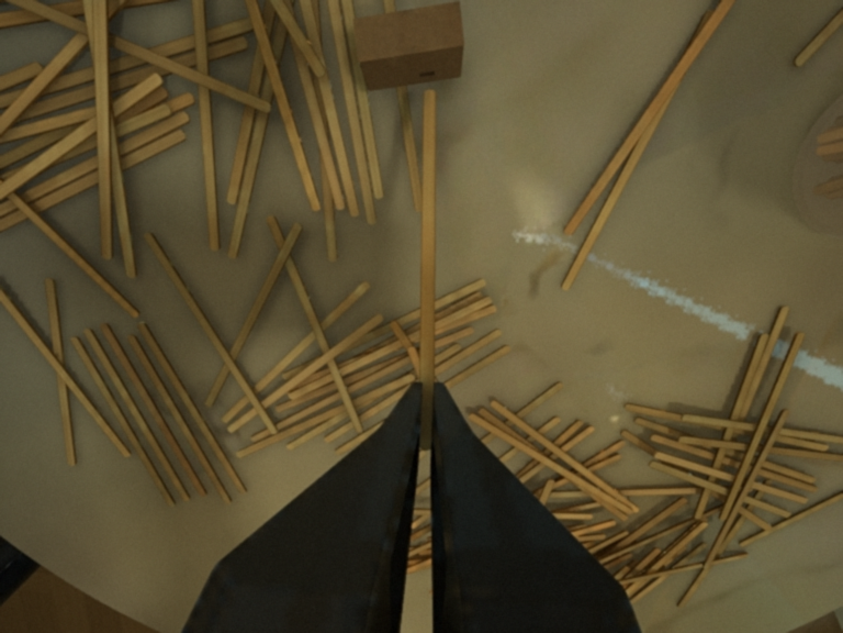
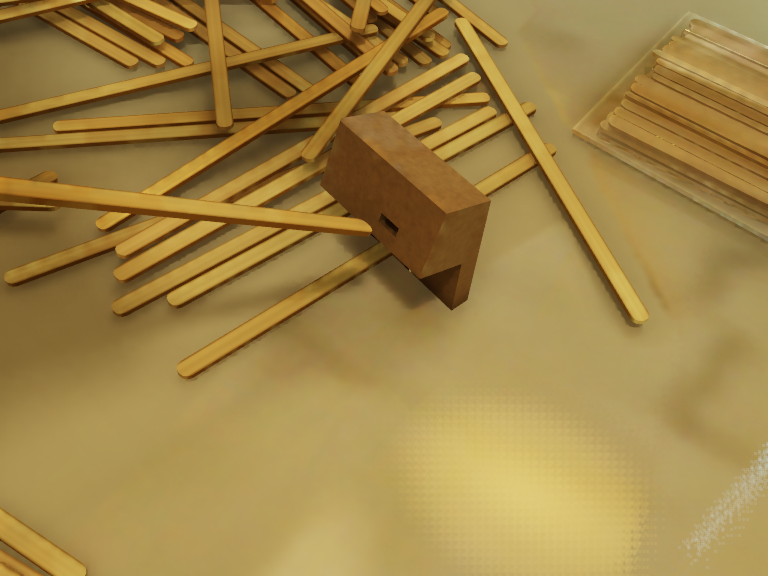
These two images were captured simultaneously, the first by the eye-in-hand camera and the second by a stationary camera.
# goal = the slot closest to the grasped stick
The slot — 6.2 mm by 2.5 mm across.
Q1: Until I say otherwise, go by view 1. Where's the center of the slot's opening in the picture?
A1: (427, 74)

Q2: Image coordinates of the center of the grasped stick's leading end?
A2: (429, 91)

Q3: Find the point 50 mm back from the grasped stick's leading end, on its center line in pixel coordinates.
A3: (428, 208)

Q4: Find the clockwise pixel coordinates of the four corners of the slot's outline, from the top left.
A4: (419, 73), (435, 70), (435, 74), (419, 77)

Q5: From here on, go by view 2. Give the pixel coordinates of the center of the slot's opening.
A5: (388, 224)

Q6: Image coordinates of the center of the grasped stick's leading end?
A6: (368, 228)

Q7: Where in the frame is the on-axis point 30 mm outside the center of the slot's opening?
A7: (288, 254)

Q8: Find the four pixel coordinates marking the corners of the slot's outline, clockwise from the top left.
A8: (381, 212), (398, 228), (395, 237), (378, 221)

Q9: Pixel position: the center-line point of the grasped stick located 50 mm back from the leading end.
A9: (183, 208)

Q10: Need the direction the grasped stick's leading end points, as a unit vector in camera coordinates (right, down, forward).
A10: [0.67, 0.02, 0.74]

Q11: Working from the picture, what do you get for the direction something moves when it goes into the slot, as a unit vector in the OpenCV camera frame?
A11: [0.71, -0.26, 0.66]

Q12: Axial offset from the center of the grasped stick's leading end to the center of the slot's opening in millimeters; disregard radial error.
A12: 7.1 mm

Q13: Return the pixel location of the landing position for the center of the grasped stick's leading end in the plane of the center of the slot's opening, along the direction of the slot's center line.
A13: (390, 221)

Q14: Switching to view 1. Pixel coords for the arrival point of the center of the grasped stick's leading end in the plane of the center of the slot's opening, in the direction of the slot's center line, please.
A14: (427, 72)

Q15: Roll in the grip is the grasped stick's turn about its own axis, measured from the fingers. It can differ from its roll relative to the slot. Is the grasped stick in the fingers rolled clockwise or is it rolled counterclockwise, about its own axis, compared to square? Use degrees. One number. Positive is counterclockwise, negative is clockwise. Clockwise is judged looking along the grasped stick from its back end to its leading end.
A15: 0.7

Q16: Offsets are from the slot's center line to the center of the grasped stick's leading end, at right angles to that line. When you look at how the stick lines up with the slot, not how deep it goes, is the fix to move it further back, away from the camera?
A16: Yes

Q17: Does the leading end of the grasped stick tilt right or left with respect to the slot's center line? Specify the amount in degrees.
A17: right, 6.1 degrees

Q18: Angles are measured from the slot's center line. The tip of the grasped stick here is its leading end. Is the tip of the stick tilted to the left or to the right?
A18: The tip is tilted to the right.

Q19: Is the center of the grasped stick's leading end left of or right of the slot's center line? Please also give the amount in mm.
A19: right, 0.2 mm

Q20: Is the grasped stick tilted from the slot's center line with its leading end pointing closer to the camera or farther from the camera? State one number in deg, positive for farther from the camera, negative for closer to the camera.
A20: 15.7

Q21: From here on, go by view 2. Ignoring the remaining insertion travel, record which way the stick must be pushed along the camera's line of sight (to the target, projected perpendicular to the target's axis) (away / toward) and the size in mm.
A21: Away, 0.9 mm

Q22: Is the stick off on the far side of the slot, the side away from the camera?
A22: No

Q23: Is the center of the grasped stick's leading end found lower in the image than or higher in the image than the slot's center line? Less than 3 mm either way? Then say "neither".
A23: neither
